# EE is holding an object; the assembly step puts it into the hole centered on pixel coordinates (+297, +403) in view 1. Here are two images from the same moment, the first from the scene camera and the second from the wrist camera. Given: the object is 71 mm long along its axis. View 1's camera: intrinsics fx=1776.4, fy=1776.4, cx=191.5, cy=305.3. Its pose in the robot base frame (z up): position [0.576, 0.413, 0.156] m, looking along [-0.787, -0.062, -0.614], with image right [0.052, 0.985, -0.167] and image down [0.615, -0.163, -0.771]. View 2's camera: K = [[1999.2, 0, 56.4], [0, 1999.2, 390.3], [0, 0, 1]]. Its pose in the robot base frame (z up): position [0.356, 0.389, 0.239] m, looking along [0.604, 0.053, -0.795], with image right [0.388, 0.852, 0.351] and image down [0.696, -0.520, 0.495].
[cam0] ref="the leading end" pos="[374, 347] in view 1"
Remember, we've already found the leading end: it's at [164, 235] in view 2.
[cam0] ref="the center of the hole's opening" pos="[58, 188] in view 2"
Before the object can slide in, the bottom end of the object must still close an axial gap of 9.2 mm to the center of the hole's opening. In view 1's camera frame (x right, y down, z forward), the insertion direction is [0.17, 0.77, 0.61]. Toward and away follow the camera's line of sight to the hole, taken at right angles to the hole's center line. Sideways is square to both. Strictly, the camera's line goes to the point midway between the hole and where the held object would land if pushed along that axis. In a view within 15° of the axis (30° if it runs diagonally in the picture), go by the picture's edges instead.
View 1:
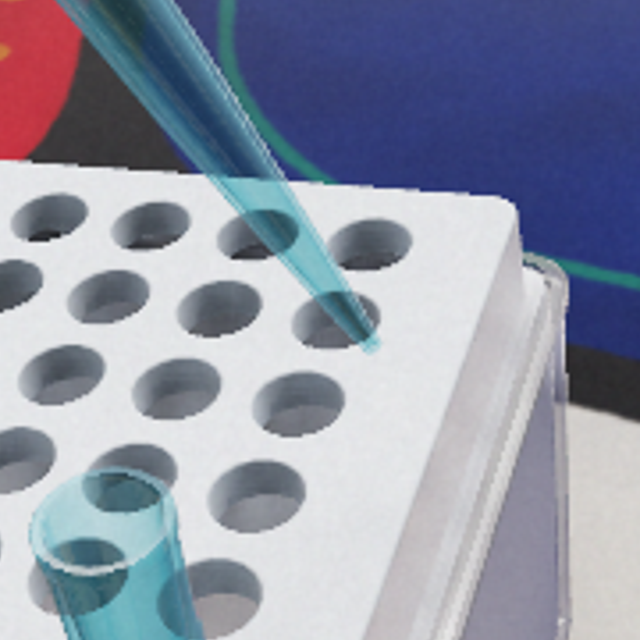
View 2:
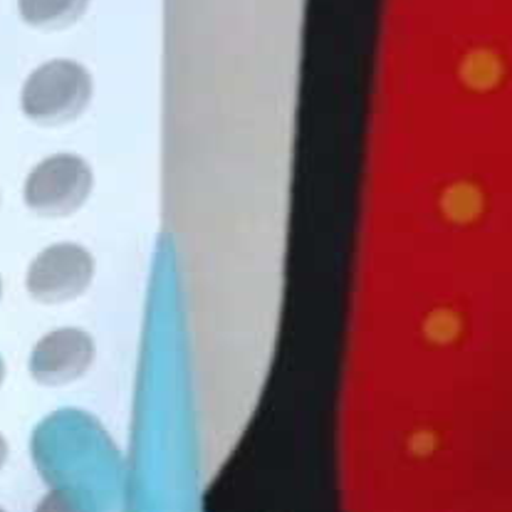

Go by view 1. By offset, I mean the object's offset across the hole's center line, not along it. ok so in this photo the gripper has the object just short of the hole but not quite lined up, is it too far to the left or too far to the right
too far to the right
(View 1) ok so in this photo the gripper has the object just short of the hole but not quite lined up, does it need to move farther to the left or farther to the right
farther to the left
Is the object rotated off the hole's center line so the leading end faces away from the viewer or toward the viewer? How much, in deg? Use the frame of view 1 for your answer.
toward, 4°
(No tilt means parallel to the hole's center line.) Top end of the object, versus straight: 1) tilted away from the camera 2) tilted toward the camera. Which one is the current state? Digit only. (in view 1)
1
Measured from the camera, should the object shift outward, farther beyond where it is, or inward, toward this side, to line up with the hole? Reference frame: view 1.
Outward
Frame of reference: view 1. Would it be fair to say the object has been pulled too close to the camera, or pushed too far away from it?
pulled
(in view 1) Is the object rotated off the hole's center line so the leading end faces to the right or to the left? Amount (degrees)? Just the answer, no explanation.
right, 24°
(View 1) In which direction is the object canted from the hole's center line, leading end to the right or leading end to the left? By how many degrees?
right, 24°
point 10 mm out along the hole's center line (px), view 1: [280, 306]
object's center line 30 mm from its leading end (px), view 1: [147, 42]
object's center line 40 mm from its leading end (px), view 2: [162, 485]
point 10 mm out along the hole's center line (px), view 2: [93, 229]
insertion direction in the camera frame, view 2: [-0.35, -0.49, 0.79]
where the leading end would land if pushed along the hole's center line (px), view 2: [130, 197]
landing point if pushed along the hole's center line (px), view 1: [386, 437]
